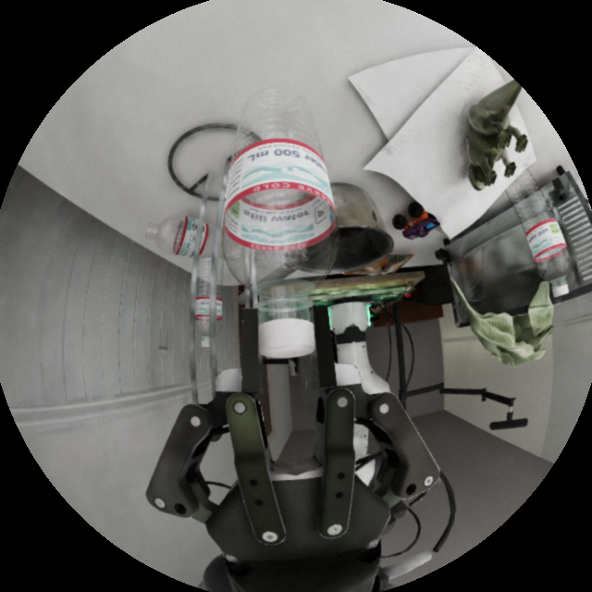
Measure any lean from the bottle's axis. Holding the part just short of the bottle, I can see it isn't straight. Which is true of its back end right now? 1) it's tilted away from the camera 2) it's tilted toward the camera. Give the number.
2
